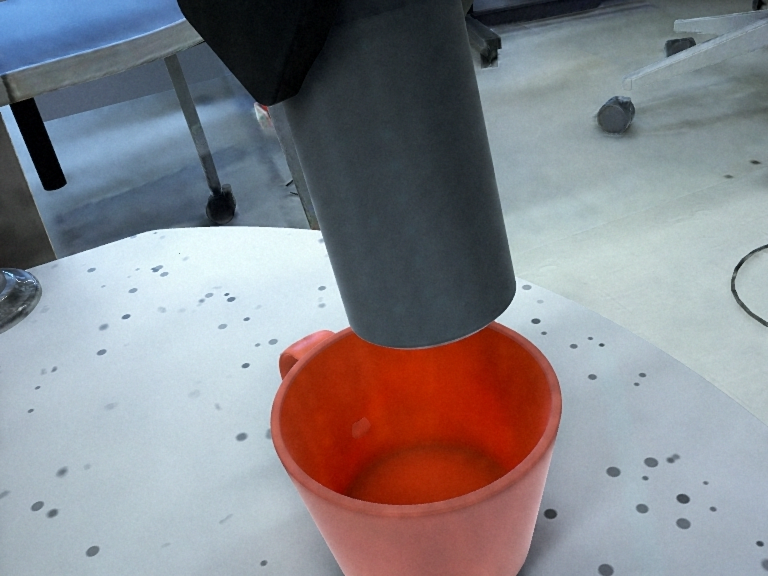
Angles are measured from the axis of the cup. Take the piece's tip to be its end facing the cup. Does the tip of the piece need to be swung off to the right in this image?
No.

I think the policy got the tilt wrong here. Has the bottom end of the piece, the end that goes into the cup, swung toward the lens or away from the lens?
toward

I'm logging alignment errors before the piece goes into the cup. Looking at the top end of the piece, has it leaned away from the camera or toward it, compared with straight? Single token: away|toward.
away

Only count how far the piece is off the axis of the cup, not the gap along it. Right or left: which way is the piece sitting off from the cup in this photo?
right

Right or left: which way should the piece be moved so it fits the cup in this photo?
left

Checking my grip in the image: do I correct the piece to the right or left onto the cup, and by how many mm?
Left, 5.6 mm

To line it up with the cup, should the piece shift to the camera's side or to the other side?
the other side
